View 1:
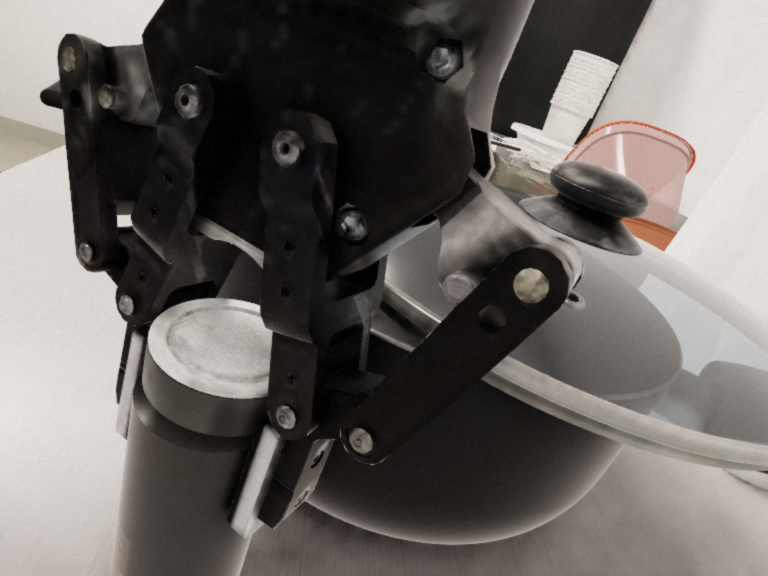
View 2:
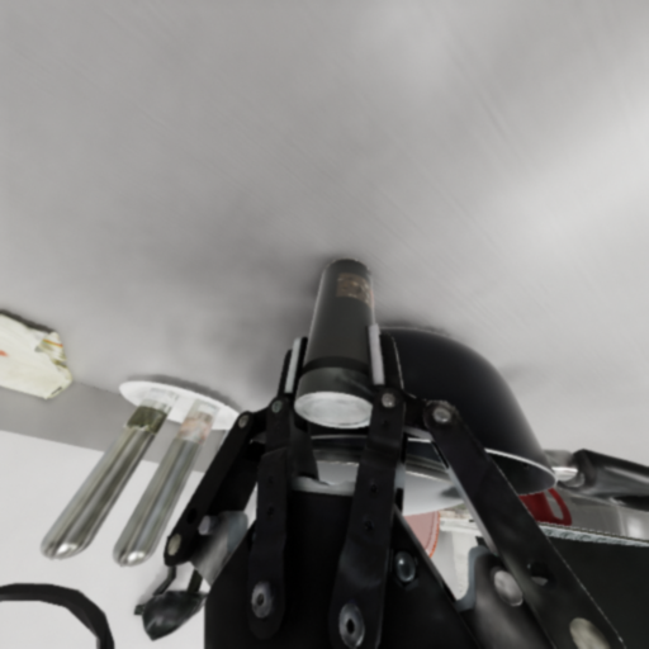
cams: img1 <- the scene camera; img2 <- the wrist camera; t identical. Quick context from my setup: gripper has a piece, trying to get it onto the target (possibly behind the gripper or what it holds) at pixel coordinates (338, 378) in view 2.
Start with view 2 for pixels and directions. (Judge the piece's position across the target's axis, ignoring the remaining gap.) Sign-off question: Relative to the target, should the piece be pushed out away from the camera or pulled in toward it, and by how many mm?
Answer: In toward the camera, 1.9 mm
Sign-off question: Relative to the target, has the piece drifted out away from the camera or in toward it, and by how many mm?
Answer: Out away from the camera, 1.9 mm
